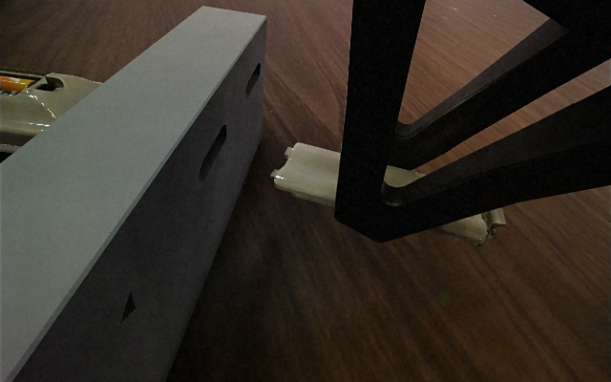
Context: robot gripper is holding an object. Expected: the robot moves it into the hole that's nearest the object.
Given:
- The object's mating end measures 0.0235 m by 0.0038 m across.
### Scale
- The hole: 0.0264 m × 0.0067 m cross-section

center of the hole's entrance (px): (214, 151)
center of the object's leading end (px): (279, 162)
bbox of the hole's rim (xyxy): [198, 124, 226, 185]
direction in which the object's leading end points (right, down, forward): [-0.96, -0.26, 0.14]
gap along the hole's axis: 19 mm
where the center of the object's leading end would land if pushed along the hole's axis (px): (214, 151)
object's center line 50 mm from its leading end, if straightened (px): (451, 190)
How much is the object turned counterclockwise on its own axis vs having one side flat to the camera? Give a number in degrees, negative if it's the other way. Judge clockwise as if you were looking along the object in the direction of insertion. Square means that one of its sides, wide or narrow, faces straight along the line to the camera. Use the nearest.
34.6
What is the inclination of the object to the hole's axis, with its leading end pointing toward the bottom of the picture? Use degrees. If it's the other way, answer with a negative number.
-5.5
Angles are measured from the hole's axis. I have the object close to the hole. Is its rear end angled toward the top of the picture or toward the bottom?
Bottom
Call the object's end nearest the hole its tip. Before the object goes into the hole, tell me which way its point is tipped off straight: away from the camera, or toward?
Away
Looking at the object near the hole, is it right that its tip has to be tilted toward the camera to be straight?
Yes
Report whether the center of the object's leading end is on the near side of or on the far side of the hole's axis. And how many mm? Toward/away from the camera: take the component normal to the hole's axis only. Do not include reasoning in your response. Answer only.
0 mm
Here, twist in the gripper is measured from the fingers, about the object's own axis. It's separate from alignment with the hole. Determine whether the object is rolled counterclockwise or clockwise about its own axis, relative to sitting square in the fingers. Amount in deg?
clockwise, 2.0°
